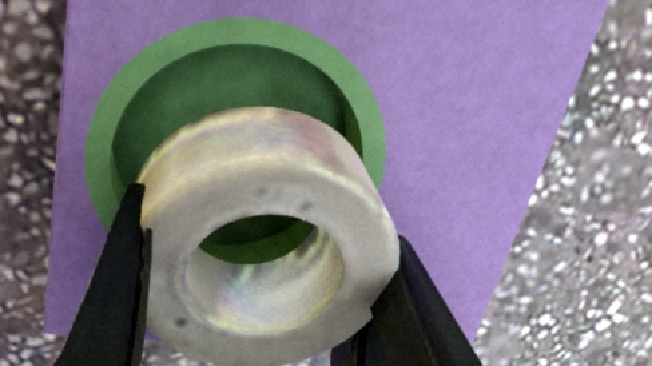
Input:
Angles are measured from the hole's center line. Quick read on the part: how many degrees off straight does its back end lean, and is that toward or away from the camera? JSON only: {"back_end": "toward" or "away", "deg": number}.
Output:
{"back_end": "away", "deg": 7}
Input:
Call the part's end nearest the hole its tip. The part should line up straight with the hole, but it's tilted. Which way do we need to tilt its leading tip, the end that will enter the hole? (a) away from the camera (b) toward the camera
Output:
a
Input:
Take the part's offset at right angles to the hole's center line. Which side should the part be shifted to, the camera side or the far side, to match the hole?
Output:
The camera side, 7.2 mm.
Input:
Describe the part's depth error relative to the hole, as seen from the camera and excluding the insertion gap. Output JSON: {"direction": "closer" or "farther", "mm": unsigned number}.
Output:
{"direction": "farther", "mm": 7.2}
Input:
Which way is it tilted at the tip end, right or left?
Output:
right
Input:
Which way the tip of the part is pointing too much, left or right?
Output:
It points too much to the right.
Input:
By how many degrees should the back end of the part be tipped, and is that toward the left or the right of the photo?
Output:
4°, toward the right.
